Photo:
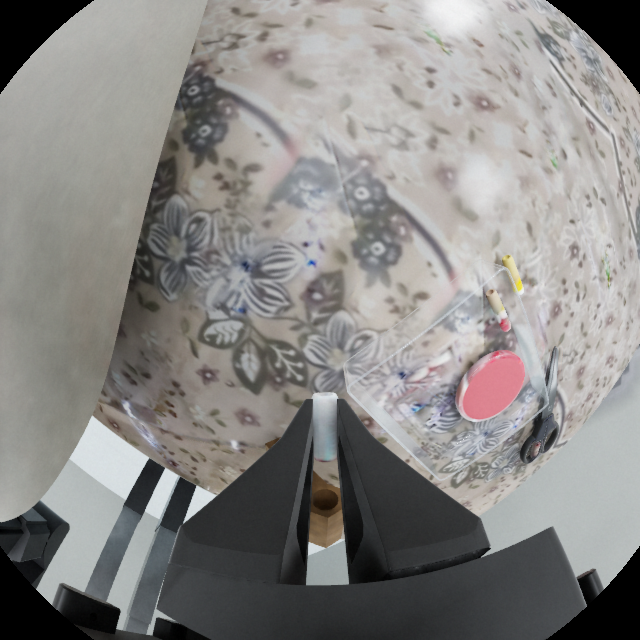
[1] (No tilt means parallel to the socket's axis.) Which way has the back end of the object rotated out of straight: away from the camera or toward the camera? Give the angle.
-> Away from the camera, 27°
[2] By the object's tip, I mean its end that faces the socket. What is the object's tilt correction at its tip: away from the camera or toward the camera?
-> The tip needs 27° away from the camera.
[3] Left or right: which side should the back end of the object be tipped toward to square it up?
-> Right
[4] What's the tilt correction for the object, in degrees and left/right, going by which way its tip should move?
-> 2° left
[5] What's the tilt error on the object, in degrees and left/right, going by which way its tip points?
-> 2° right
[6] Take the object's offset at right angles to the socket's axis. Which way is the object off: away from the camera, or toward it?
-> away
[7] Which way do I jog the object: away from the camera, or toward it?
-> toward
